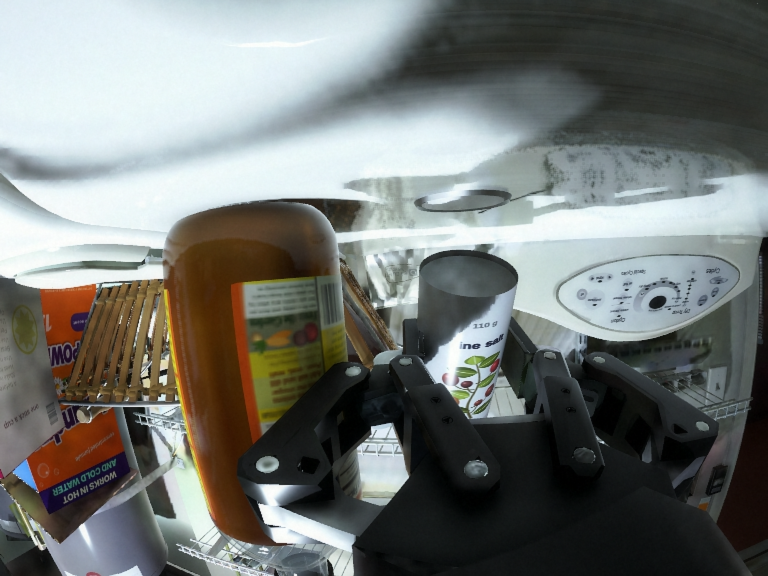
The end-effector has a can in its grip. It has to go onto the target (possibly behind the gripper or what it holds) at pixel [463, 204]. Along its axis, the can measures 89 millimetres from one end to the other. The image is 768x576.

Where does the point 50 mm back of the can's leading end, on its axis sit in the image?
(457, 363)
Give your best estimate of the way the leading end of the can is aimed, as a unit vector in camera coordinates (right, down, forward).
[-0.02, -0.86, -0.51]
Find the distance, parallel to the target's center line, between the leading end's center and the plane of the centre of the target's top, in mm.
27 mm
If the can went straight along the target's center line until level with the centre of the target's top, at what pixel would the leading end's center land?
(464, 203)
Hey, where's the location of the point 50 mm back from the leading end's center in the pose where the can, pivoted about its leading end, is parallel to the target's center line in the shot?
(473, 390)
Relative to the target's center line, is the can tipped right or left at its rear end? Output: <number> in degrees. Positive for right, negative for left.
-8
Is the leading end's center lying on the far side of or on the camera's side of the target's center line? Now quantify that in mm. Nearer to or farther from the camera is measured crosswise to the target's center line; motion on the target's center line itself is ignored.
Hard to tell from this view: probably between 3 mm to the camera's side and 7 mm to the far side. A closer look or another angle would help.
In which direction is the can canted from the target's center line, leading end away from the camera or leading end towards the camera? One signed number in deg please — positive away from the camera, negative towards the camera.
-27
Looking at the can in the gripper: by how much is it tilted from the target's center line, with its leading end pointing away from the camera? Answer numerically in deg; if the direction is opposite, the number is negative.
-27
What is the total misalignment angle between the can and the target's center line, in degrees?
28°
